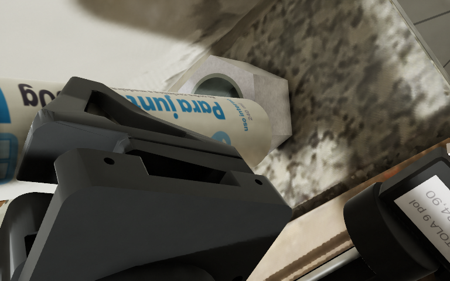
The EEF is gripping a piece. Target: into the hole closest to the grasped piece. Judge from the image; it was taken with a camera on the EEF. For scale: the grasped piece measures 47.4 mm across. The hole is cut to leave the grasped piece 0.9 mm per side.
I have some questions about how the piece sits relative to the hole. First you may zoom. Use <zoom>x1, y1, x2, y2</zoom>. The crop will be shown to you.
<zoom>110, 41, 350, 281</zoom>
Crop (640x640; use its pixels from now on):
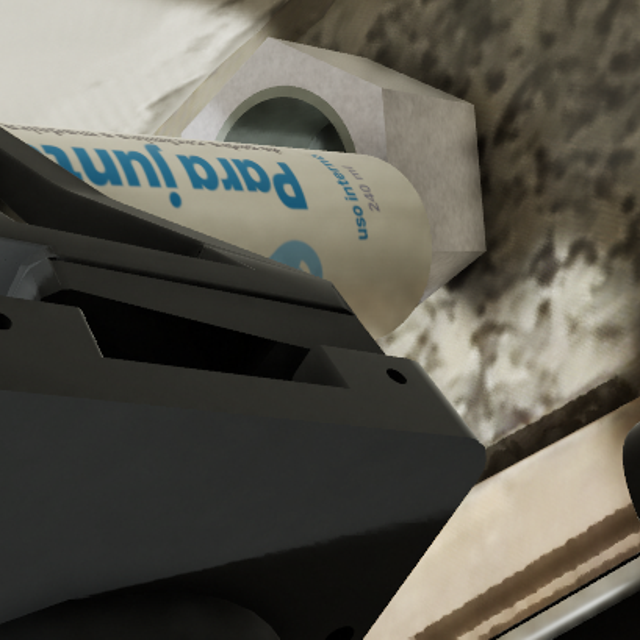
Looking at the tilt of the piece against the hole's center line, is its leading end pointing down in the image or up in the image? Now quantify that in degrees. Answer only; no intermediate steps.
0°
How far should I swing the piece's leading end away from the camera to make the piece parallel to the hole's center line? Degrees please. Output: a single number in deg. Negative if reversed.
0
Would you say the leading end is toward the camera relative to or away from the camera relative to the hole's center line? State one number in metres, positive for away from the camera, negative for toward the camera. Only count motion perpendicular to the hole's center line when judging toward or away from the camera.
-0.0306
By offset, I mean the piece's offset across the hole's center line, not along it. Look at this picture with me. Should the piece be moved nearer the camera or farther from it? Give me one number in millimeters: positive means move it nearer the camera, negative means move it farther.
-30.6 mm
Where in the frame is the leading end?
[352, 248]
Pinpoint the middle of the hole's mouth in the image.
[278, 187]
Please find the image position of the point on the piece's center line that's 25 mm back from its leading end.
[288, 249]
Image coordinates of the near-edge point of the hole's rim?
[350, 188]
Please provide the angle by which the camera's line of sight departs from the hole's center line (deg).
41°
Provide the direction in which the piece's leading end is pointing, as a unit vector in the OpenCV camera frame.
[0.63, -0.02, 0.78]
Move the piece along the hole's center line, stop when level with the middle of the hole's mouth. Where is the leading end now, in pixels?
[367, 248]
